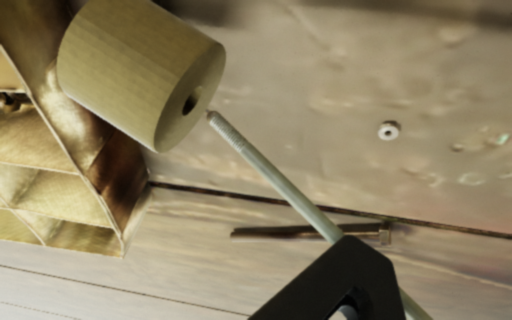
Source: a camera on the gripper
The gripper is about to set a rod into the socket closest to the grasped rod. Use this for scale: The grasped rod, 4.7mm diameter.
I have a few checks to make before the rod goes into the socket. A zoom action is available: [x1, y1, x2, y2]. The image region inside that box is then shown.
[160, 50, 280, 170]
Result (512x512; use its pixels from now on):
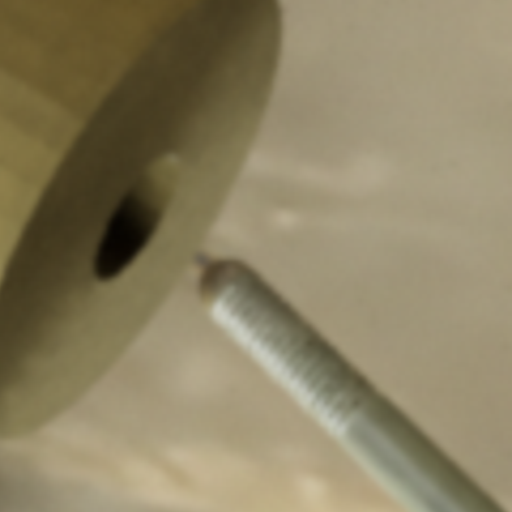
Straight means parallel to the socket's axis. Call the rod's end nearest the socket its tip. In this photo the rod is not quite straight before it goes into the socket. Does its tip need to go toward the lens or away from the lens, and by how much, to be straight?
Toward the lens, 9.2°
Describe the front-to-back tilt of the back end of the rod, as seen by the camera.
Leaning toward the camera
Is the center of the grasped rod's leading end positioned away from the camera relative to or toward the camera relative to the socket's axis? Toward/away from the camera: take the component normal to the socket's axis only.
away
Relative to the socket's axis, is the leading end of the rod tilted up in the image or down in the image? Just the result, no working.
up
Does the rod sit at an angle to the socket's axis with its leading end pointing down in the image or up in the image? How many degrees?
up, 11.3 degrees
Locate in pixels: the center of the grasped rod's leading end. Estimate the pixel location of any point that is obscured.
(210, 271)
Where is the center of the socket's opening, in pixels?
(137, 218)
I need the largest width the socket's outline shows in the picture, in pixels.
145 px
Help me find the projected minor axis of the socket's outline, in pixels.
44 px
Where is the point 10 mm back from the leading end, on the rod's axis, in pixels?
(304, 363)
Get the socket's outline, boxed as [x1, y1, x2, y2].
[94, 155, 179, 280]
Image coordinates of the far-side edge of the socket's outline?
(155, 230)
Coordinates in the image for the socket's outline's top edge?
(176, 156)
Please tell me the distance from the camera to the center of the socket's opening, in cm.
11.4 cm
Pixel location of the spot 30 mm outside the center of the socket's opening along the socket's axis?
(498, 444)
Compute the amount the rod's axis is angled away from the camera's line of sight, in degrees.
67.2 degrees
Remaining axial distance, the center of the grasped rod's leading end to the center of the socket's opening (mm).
5 mm
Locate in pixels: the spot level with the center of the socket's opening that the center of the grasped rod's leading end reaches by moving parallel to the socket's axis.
(148, 232)
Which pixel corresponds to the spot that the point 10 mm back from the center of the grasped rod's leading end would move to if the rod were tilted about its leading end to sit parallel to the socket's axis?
(326, 344)
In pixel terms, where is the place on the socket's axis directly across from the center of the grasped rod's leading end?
(202, 259)
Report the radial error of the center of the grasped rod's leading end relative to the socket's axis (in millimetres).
4 mm
